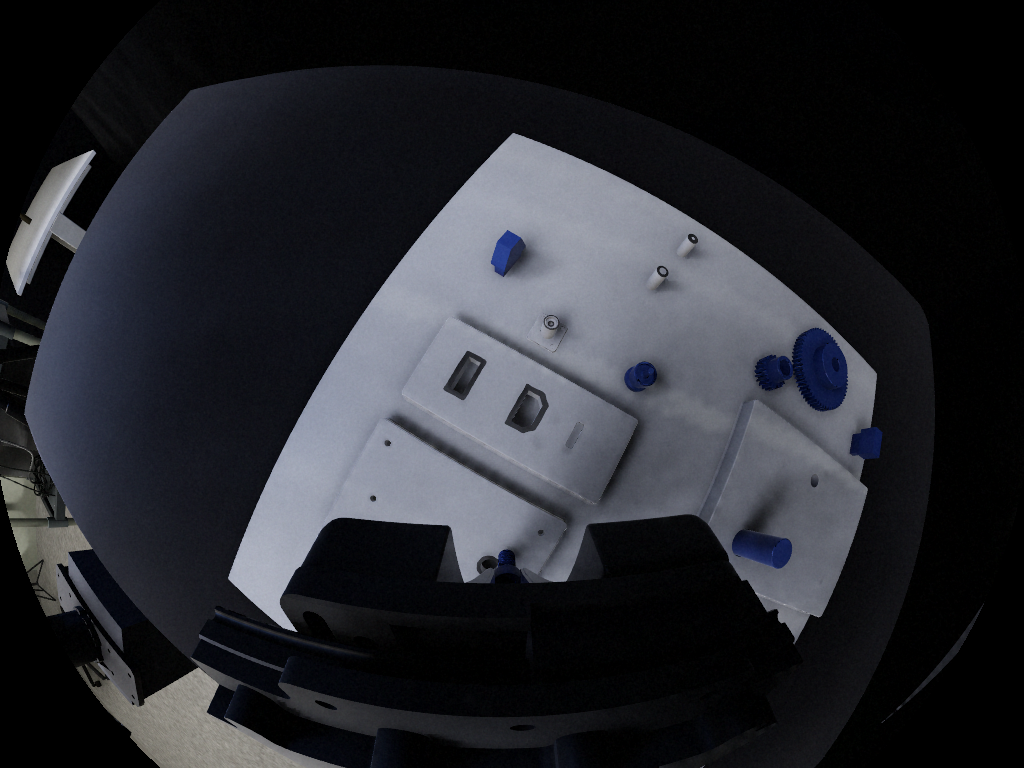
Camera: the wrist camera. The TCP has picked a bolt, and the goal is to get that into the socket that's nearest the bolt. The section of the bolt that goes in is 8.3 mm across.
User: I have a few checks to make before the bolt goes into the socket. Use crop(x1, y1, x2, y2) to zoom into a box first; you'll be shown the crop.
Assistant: crop(450, 500, 550, 600)
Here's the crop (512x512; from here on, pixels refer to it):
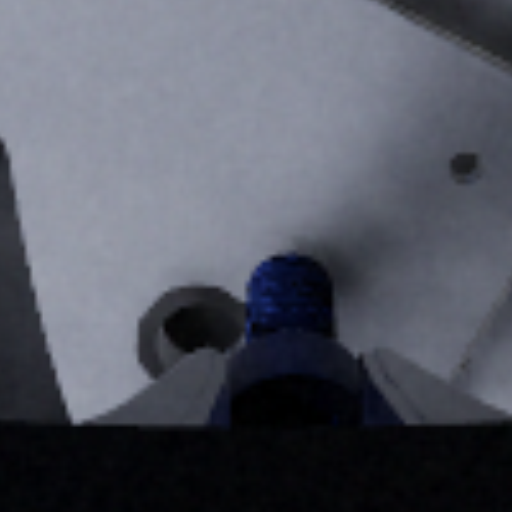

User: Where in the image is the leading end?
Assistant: (289, 287)

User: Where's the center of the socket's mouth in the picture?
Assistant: (200, 345)

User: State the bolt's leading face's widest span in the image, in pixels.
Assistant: 86 px

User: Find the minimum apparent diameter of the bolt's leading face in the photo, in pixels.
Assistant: 72 px

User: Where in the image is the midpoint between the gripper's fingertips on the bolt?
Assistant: (285, 386)

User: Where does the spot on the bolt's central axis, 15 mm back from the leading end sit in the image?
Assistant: (292, 361)

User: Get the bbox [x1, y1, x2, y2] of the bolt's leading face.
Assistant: [246, 250, 332, 323]

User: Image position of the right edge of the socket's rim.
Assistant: (246, 346)

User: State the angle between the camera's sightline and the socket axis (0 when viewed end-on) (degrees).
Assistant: 18°

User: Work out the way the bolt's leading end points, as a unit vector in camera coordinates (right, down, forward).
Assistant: [-0.03, -0.01, 1.00]

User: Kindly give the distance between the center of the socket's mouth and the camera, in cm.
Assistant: 18.9 cm

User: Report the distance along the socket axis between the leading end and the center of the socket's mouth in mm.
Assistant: 1 mm

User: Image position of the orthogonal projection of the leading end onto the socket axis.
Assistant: (200, 348)

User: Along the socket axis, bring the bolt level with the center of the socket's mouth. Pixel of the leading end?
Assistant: (289, 283)

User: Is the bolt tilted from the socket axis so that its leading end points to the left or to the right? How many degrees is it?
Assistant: 0°

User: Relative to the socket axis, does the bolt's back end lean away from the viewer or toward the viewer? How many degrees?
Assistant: away, 12°

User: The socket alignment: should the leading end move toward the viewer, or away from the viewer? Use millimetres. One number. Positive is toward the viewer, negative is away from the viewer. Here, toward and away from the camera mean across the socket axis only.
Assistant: -7

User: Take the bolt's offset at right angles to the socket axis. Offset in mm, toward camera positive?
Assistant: 7 mm

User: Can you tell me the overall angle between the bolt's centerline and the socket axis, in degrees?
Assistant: 12°
